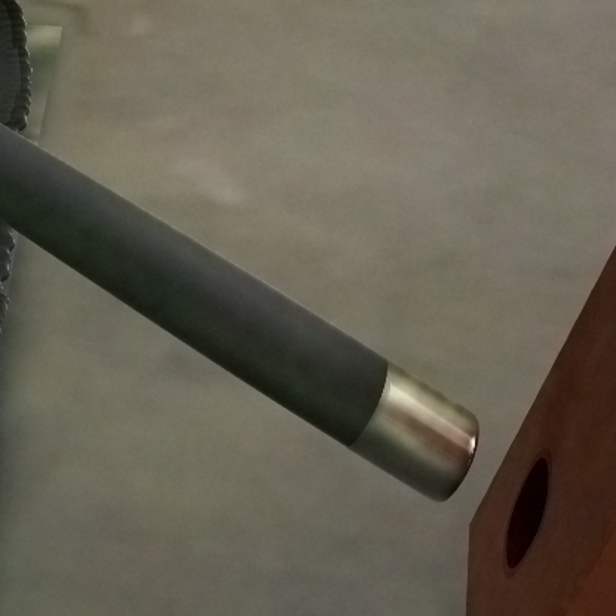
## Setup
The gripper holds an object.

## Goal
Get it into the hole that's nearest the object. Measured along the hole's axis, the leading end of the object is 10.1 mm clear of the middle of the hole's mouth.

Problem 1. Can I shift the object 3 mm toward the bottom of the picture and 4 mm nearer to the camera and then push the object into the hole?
Not yet. That move goes the wrong way. Swing the object's rear end 8 degrees toward the bottom of the picture and 4 degrees further from the camera, pivoting on its leading end. Move the object 3 mm toward the bottom of the picture and 4 mm further from the camera. Then slide it straight in.
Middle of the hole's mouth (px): [527, 513]
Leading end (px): [460, 460]
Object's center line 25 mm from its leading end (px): [267, 351]
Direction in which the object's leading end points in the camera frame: [0.86, 0.49, 0.14]
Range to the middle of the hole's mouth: 24.2 cm
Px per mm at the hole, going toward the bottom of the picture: 8.8
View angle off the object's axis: 76 degrees
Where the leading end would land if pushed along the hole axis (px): [542, 493]
